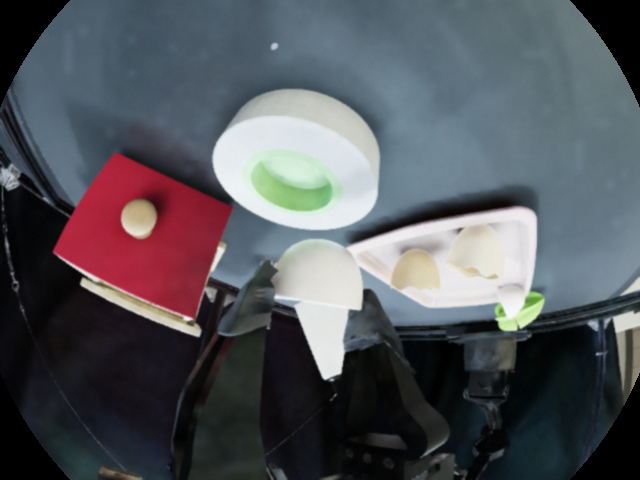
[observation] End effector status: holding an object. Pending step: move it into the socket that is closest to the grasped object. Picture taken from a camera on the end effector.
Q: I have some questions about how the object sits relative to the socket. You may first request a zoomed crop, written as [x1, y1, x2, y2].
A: [200, 70, 520, 390]
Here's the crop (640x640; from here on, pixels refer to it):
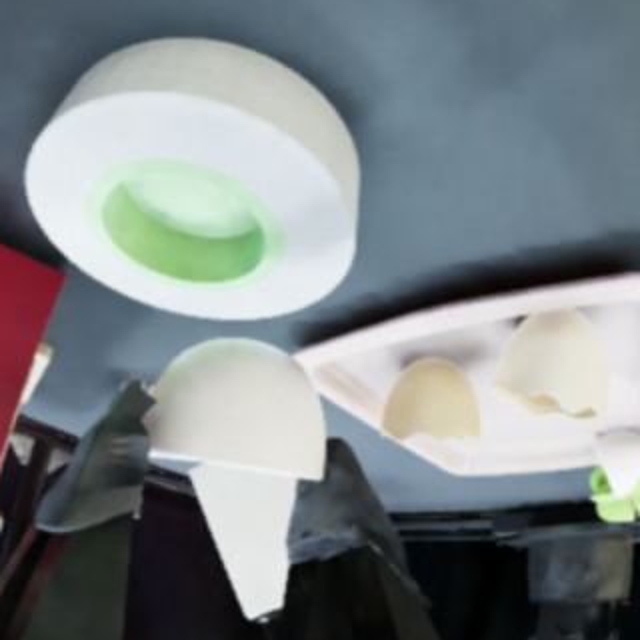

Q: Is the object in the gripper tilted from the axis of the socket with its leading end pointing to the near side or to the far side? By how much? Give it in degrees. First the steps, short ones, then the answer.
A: Leading end at (248, 344)
20 mm back along its center line: (233, 435)
If it were straight, that would be at (230, 432)
The difference has a component of 4.5 px to the far side
At about 1.32 px/mm, that's 4.5 / 1.32 = 3.4 mm
Its back end leans asin(3.4 / 20) = 10° that way, so its leading end points to the near side
So: 10 deg to the near side

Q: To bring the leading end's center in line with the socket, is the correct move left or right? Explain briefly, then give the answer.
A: Leading end at (248, 344), socket at (181, 235)
Gap along the axis ≈ 23.7 mm
Pushed straight in, it lands at (266, 256)
Its miss has a component of 87.8 px right
Scale that way ≈ 4.17 px/mm
Offset = 87.8 / 4.17 = 21.1 mm
So: left

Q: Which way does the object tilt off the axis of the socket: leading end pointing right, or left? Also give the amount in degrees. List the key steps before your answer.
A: Leading end at (248, 344)
20 mm back along its center line: (233, 435)
If it were straight, that would be at (230, 432)
The difference has a component of 4.9 px right
At about 4.85 px/mm, that's 4.9 / 4.85 = 1.0 mm
Its back end leans asin(1.0 / 20) = 3° that way, so its leading end points left
So: 3 deg left
